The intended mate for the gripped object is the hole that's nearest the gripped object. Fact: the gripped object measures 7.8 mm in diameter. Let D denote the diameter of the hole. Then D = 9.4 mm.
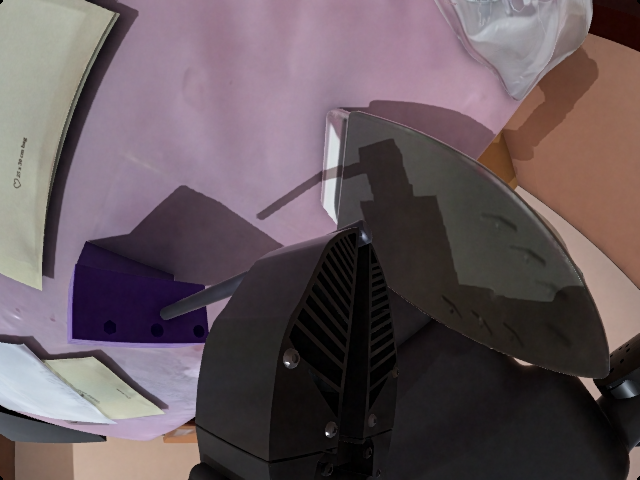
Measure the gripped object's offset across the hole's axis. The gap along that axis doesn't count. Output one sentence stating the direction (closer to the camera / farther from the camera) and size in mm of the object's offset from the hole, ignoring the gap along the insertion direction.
The object is 6 mm farther from the camera.
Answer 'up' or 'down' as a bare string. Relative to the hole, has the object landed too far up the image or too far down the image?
up
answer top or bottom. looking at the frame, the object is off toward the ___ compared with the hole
top
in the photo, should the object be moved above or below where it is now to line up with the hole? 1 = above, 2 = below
2
